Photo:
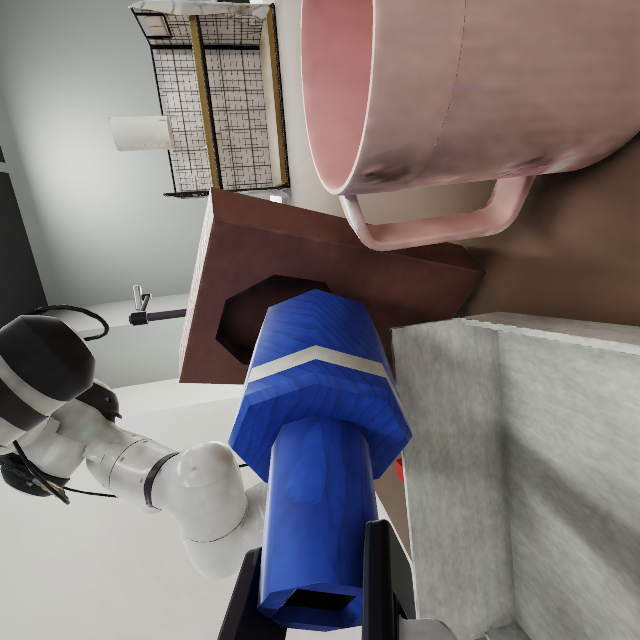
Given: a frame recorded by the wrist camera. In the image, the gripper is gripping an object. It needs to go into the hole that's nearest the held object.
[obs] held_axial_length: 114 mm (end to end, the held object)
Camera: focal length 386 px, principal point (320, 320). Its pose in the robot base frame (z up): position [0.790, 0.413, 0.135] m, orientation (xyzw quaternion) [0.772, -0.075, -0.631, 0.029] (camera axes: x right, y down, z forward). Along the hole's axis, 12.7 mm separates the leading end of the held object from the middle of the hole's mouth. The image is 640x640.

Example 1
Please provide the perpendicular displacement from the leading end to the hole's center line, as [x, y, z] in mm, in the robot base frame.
[1.7, 1.5, 16.5]

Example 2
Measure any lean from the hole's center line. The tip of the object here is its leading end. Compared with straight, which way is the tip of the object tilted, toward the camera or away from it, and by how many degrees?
Away from the camera, 10.5°

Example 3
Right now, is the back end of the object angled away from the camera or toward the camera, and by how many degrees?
Toward the camera, 10.5 degrees
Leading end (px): (318, 341)
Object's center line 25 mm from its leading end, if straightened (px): (330, 380)

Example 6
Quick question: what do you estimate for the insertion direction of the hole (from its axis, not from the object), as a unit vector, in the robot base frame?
[-0.67, 0.75, 0.00]
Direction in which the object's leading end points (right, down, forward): [-0.02, -0.59, 0.81]
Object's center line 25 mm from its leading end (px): (318, 376)
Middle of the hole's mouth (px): (281, 326)

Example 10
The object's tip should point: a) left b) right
a

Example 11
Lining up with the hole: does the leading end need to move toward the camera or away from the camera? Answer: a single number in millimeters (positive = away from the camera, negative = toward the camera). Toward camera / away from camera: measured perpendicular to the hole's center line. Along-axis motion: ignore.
-5.5

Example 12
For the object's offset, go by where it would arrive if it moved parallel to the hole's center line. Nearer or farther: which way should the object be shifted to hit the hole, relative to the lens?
Nearer

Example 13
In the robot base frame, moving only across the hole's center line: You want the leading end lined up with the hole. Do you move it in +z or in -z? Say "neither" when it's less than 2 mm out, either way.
+z
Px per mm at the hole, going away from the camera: 1.3
